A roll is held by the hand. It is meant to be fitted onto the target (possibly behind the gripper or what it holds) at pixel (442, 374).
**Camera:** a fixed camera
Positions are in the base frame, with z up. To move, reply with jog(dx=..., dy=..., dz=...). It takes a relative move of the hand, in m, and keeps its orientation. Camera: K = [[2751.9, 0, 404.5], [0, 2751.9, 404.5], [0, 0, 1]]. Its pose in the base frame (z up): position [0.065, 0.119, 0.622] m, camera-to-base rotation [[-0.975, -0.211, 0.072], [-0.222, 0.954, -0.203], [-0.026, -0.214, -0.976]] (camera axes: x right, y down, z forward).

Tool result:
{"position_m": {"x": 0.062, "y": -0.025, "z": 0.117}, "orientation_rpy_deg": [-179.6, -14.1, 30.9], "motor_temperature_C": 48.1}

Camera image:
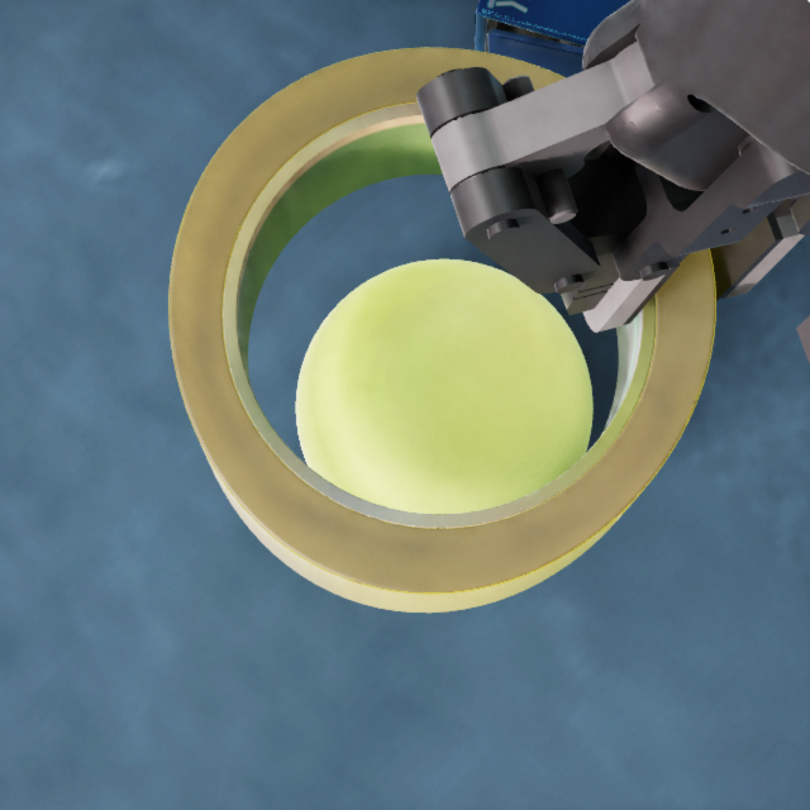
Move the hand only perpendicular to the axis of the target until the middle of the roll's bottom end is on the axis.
jog(dx=-0.002, dy=0.001, dz=0.000)
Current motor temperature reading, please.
48.1 C
